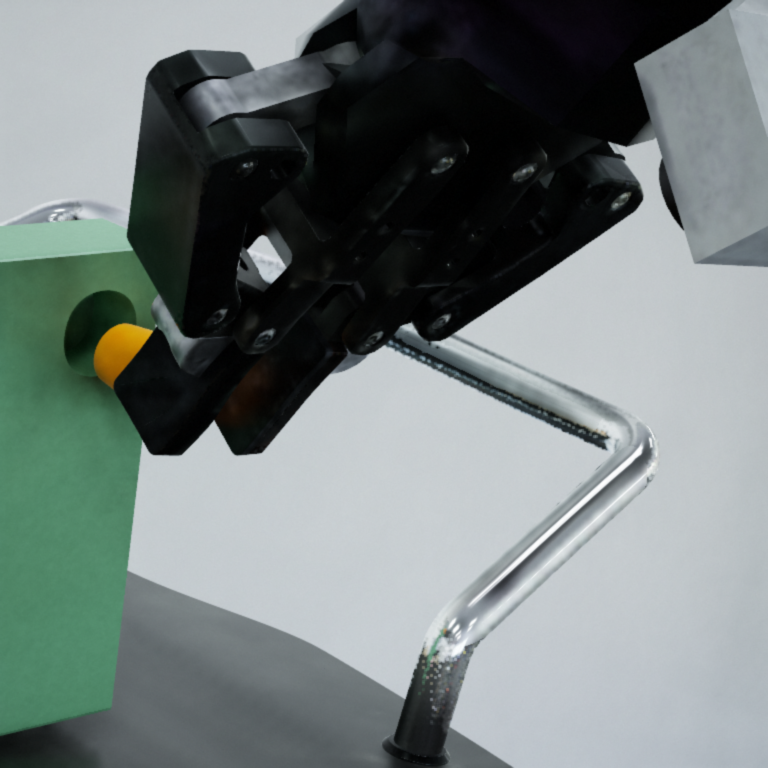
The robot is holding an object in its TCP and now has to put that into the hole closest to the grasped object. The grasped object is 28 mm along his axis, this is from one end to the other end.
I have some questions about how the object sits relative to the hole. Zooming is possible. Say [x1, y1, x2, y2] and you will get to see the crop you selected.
[0, 250, 200, 450]
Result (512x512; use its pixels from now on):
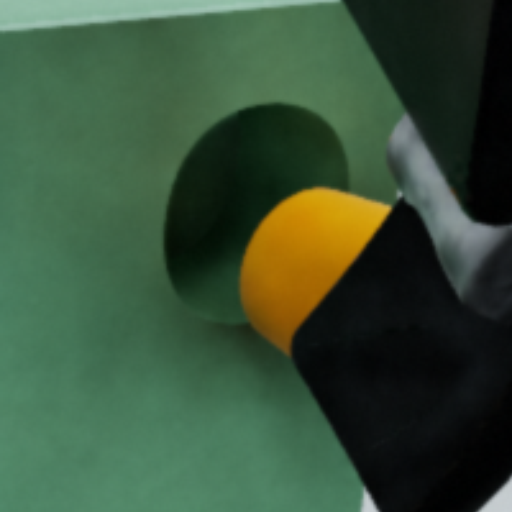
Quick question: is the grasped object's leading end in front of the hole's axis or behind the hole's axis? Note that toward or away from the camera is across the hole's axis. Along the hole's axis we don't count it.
behind
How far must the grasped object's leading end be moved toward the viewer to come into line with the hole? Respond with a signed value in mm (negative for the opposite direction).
5.5
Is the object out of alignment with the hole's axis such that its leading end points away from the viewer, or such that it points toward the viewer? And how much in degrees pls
1° toward
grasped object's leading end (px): [302, 264]
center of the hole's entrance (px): [257, 213]
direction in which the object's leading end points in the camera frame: [-0.69, -0.32, 0.65]
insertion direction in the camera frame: [-0.68, -0.30, 0.67]
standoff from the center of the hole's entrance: 2.2 mm
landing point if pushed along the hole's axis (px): [287, 257]
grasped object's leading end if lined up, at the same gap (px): [272, 220]
